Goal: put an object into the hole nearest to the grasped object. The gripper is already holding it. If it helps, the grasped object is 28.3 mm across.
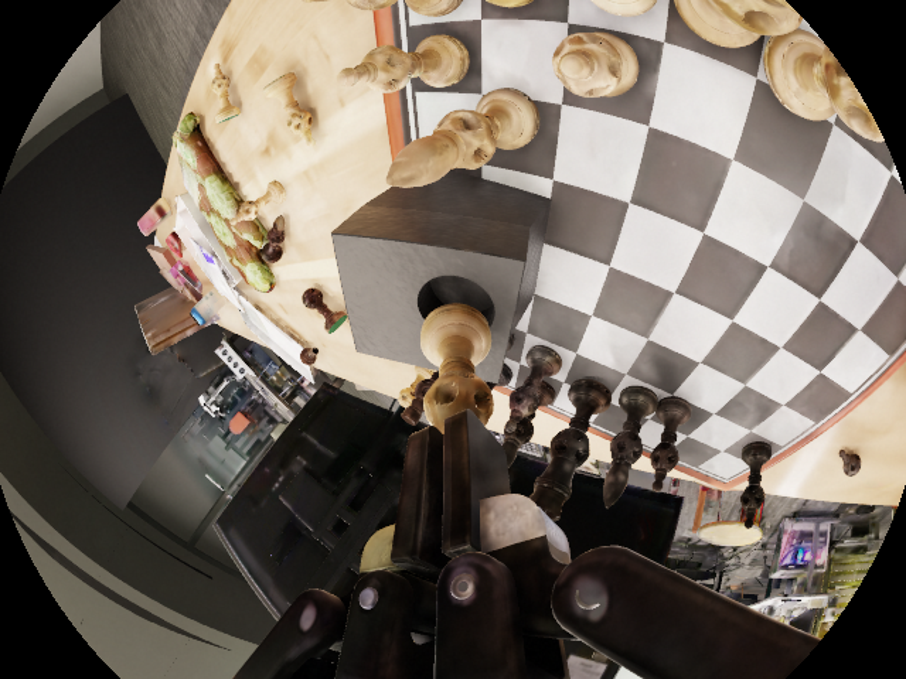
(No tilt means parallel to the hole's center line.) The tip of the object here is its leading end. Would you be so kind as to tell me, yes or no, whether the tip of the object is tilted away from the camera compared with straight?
Yes

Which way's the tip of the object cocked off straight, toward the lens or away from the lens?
Away

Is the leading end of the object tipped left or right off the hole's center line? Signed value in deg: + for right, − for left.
-9.4

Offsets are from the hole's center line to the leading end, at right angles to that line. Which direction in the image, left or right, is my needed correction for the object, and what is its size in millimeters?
Left, 4 mm

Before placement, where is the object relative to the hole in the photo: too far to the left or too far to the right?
It's too far to the right.

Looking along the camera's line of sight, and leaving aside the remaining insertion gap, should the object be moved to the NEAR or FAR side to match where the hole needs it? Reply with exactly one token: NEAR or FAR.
NEAR
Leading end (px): (455, 333)
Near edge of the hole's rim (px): (466, 278)
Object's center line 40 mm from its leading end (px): (456, 398)
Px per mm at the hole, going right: 2.4
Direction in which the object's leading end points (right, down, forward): [0.00, -0.52, 0.86]
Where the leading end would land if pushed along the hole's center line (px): (460, 319)
